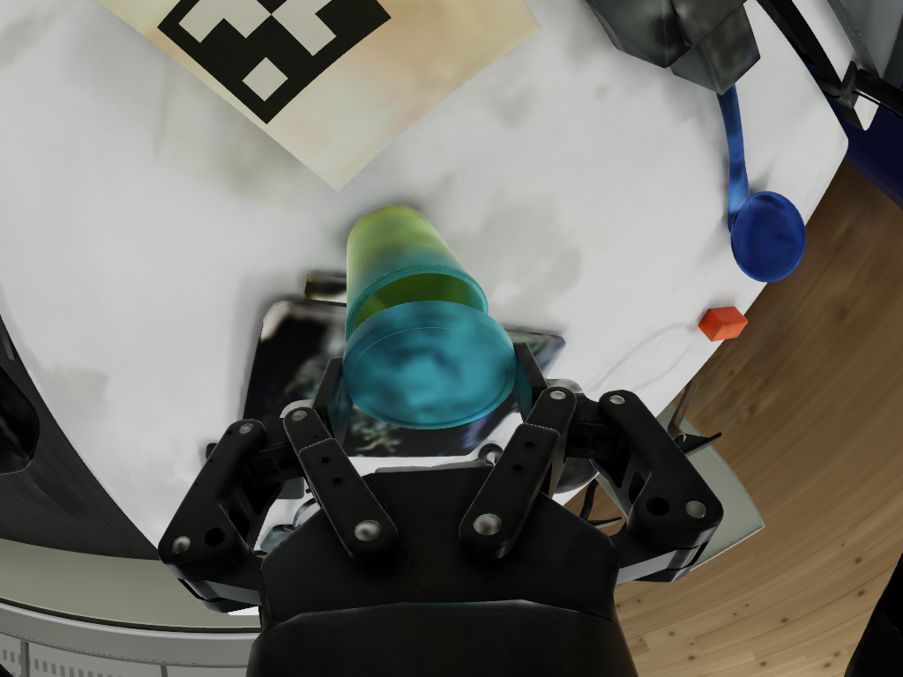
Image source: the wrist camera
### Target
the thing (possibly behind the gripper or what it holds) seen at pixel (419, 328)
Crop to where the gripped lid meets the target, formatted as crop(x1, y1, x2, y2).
crop(230, 210, 540, 520)
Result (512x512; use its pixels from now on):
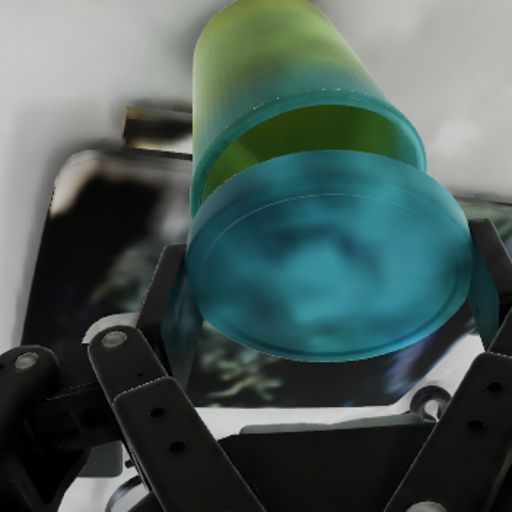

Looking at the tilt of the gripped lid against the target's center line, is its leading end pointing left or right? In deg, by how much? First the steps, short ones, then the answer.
Leading end at (329, 256)
10 mm back along its center line: (330, 287)
If it were straight, that would be at (339, 286)
The difference has a component of 8.7 px left
At about 4.08 px/mm, that's 8.7 / 4.08 = 2.1 mm
Its rear end leans asin(2.1 / 10) = 12° that way, so its leading end points right
Answer: 12 deg right

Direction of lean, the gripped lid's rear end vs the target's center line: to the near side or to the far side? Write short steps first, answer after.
If it were straight, the gripped lid would be seen about 51° from end-on
It's seen about 49° from end-on
Its rear end leans 51 - 49 = 2° to the near side, so its leading end points to the far side
Answer: Near side

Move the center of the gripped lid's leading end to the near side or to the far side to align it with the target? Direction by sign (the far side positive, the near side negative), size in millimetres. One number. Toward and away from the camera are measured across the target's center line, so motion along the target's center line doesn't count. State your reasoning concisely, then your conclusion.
Leading end at (329, 256), target at (312, 196)
Gap along the axis ≈ 19.7 mm
Pushed straight on, it lands at (311, 204)
Its miss has a component of 6.6 px to the far side
Scale that way ≈ 2.55 px/mm
Offset = 6.6 / 2.55 = 2.6 mm
Answer: -2.6
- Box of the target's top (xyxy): [190, 95, 428, 277]
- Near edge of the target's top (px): (282, 103)
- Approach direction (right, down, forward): [-0.28, -0.69, 0.66]
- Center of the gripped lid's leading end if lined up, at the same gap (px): (330, 249)
